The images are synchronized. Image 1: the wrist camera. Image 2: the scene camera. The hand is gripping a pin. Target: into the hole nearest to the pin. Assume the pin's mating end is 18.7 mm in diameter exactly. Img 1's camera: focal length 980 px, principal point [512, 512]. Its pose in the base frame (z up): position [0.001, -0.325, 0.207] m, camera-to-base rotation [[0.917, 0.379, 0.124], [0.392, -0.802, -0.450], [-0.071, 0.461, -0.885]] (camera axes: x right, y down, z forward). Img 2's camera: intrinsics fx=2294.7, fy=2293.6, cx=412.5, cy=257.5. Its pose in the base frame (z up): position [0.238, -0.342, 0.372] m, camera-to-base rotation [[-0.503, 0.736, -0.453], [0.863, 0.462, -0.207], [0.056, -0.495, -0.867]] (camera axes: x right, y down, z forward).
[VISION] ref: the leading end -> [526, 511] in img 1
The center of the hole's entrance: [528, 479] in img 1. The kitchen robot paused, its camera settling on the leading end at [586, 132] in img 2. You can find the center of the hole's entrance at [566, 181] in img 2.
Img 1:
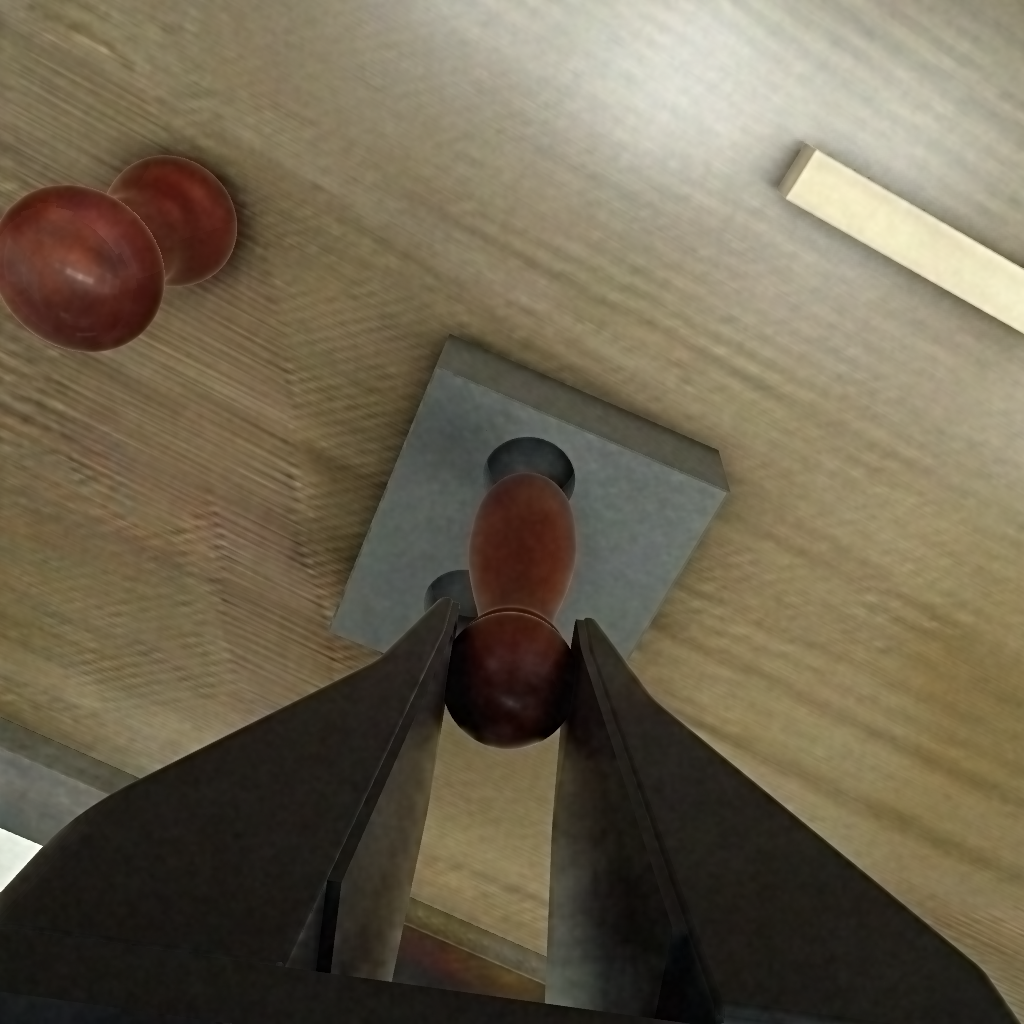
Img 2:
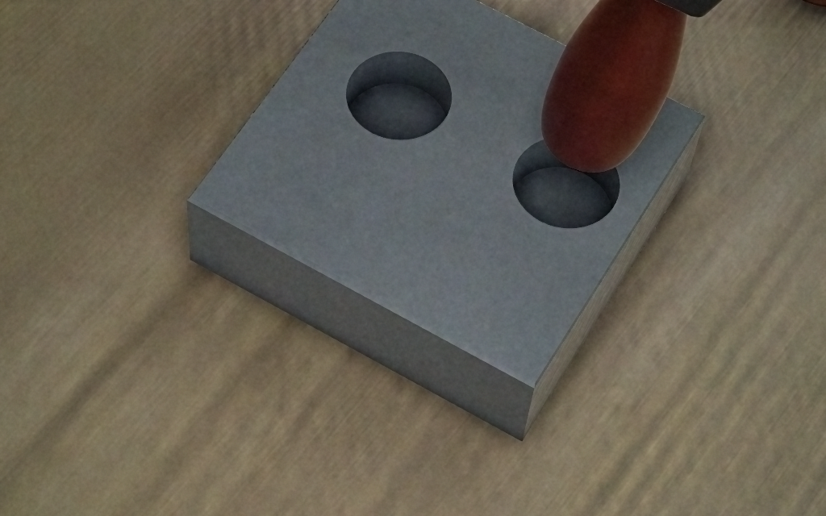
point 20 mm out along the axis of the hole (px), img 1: [522, 524]
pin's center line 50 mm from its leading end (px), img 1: [514, 630]
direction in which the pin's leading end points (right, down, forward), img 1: [0.05, -0.34, 0.94]
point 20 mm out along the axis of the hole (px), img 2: [579, 121]
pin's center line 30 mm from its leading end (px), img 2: [631, 39]
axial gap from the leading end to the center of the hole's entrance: 17 mm
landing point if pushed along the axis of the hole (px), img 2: [574, 185]
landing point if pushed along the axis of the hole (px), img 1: [531, 473]

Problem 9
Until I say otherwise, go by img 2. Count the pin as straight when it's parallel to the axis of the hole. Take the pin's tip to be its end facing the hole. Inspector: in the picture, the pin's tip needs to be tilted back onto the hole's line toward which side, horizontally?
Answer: Right

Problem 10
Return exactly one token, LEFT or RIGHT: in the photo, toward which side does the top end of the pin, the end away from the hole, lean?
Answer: RIGHT

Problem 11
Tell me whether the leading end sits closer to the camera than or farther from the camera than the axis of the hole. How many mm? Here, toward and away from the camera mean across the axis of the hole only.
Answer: 0 mm

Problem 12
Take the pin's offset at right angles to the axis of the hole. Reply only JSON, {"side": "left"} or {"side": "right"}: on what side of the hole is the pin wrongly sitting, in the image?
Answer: {"side": "right"}

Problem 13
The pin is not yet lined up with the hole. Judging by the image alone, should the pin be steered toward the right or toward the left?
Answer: Toward the left

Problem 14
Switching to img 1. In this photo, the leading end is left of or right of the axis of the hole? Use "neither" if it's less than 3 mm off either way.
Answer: neither
